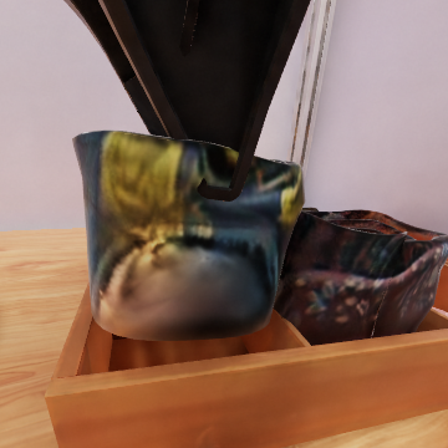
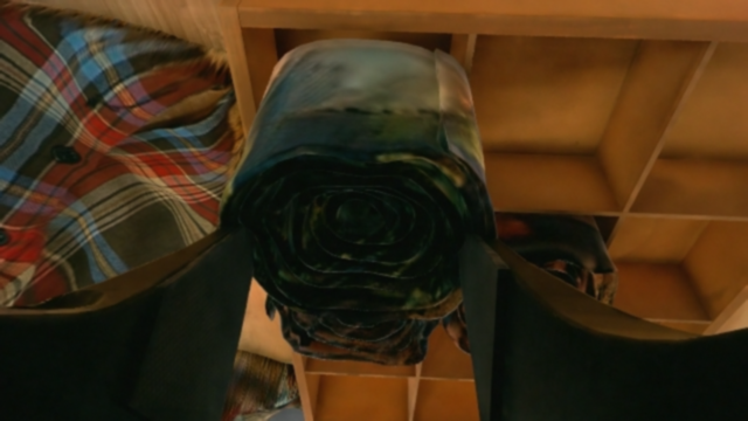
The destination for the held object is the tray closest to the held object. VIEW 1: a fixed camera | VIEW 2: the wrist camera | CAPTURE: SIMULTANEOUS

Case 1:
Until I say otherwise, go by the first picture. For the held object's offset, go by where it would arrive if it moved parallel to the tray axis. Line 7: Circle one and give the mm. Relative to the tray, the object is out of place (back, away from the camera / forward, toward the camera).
Back, away from the camera, 5.6 mm
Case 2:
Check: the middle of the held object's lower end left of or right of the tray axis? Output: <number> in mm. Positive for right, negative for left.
-2.0
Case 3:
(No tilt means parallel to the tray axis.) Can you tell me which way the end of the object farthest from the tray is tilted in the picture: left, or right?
Right
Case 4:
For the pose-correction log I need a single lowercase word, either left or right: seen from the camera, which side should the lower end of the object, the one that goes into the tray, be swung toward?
right
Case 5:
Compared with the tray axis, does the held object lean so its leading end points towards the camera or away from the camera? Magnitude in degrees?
0°
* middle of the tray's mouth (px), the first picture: (187, 305)
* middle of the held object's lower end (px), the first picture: (183, 291)
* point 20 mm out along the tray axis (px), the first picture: (187, 266)
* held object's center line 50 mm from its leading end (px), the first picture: (191, 183)
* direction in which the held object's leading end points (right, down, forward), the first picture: [-0.13, 0.91, 0.41]
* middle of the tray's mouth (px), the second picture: (356, 128)
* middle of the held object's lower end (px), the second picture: (369, 132)
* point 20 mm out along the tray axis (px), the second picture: (352, 157)
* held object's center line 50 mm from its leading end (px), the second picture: (361, 225)
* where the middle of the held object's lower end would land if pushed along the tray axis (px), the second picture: (370, 126)
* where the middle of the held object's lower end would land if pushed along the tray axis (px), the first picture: (183, 299)
